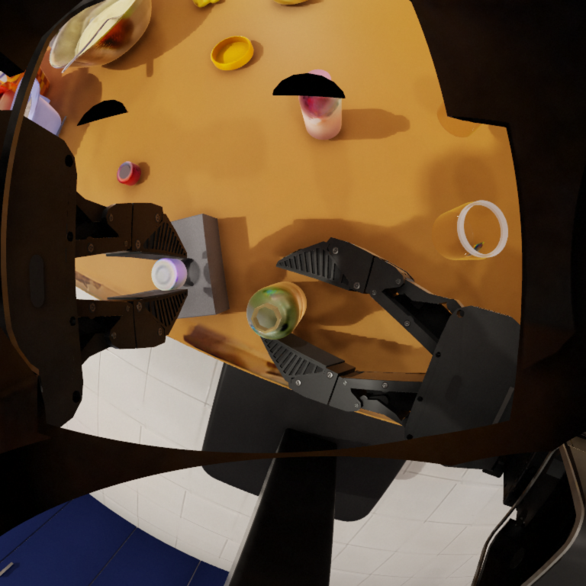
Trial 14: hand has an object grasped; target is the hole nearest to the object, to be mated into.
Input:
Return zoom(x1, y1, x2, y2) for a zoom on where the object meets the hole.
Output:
zoom(140, 220, 240, 320)
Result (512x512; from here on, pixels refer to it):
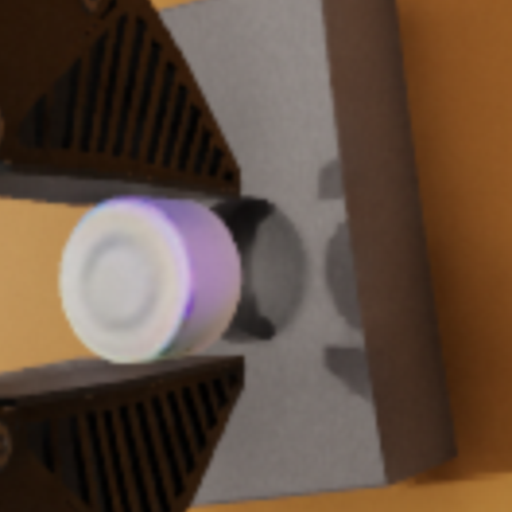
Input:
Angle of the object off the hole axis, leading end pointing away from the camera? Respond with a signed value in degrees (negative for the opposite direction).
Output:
1
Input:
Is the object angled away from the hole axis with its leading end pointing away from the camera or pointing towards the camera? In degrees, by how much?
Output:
away, 1 degree
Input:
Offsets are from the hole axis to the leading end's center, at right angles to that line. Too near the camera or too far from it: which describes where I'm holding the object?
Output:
Too near the camera.
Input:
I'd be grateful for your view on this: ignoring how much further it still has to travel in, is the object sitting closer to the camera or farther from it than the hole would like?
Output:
closer
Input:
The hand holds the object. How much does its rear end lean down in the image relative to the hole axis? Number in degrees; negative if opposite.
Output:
-1
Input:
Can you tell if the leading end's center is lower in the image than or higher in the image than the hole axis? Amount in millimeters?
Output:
lower, 0.2 mm
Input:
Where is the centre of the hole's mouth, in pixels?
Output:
x=242, y=270
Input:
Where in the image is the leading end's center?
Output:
x=177, y=277
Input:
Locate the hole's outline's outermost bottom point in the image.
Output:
x=248, y=344
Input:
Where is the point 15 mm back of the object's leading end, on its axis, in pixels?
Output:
x=123, y=280
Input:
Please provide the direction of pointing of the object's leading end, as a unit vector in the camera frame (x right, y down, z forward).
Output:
[0.13, -0.09, 0.99]
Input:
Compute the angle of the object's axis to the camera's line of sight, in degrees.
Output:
31 degrees
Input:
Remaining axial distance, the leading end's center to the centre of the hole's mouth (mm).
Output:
25.1 mm
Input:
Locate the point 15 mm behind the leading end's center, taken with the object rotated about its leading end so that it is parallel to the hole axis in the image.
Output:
x=121, y=282
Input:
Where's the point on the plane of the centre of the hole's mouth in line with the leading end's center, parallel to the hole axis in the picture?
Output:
x=258, y=270
